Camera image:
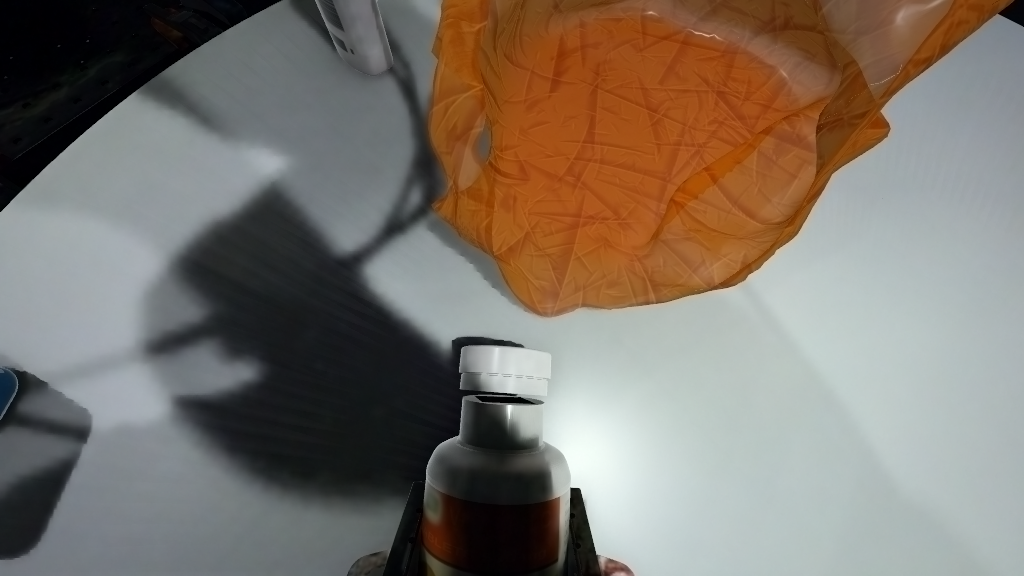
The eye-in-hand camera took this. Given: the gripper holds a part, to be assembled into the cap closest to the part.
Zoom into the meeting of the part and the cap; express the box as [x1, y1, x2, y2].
[370, 306, 640, 576]
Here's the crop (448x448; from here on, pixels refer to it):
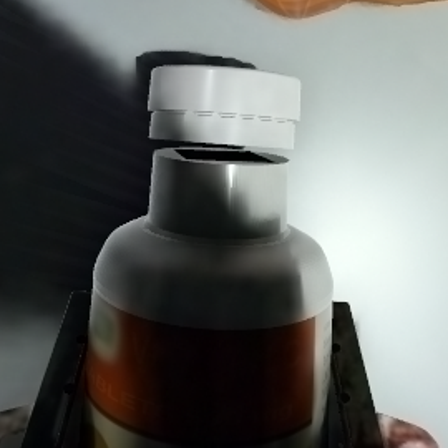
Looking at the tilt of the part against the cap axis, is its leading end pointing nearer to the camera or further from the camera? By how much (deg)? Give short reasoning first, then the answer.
Leading end at (221,155)
50 mm back along its center line: (206,387)
If it were straight, that would be at (203,395)
The difference has a component of 7.9 px further from the camera
At about 1.92 px/mm, that's 7.9 / 1.92 = 4.1 mm
Its back end leans asin(4.1 / 50) = 5° that way, so its leading end points nearer to the camera
Answer: 5° nearer
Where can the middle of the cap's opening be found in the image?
(221,143)
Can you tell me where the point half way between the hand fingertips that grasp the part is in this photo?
(209,316)
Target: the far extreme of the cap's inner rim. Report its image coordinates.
(221,142)
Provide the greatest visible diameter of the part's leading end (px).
135
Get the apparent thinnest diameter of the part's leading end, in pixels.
16
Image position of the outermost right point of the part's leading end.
(289,159)
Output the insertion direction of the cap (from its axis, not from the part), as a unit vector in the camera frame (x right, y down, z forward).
[0.07, -0.96, 0.28]
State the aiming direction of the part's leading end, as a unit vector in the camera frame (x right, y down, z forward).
[0.06, -0.98, 0.20]
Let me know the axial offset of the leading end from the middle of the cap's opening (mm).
2.7
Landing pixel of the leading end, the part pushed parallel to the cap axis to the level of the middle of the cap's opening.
(222,143)
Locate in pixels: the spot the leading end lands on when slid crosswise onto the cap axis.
(220,154)
